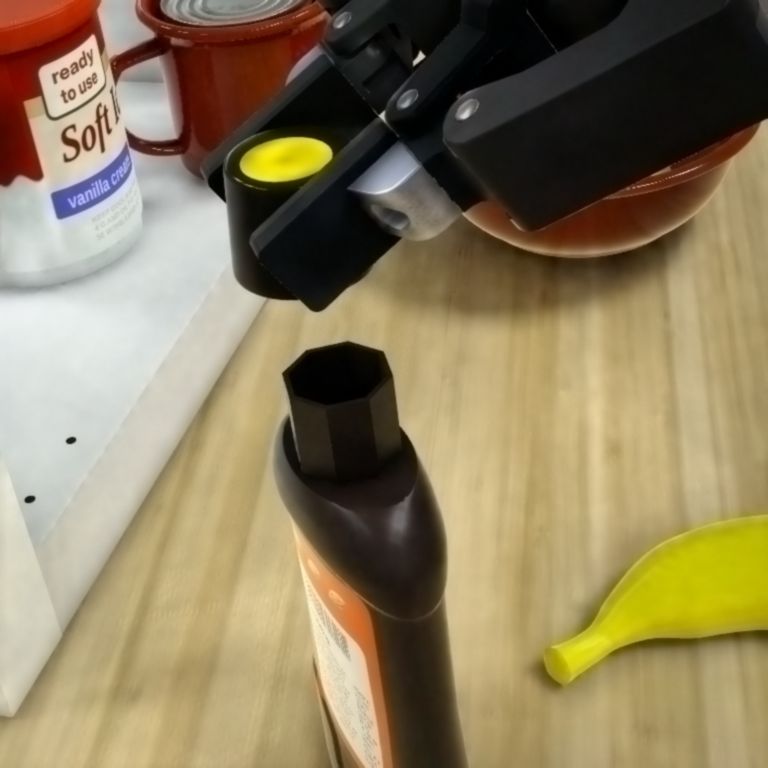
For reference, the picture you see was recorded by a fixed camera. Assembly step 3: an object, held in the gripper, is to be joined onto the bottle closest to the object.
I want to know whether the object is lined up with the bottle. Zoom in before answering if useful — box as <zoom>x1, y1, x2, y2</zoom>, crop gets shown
<zoom>110, 10, 550, 450</zoom>
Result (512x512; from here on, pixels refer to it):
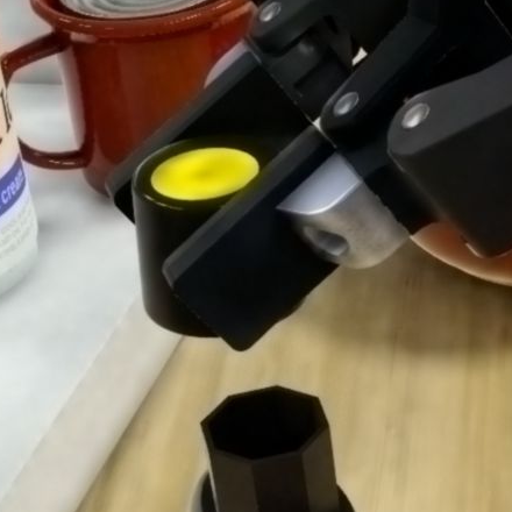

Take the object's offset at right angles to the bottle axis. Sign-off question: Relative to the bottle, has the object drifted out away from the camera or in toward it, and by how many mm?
In toward the camera, 1 mm

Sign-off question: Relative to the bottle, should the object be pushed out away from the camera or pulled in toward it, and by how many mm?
Out away from the camera, 1 mm

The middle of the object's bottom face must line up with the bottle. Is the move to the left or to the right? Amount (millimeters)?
right, 3 mm

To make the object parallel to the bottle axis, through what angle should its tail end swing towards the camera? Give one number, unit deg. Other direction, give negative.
1
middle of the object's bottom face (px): (227, 292)
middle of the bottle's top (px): (264, 424)
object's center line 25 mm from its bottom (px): (209, 173)
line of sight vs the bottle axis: 54°
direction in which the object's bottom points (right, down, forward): [0.10, 0.80, 0.59]
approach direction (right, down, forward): [0.10, 0.80, 0.60]
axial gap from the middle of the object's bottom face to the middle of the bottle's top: 32 mm
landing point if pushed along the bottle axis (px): (249, 428)
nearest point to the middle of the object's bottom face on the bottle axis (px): (243, 288)
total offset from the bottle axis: 3 mm
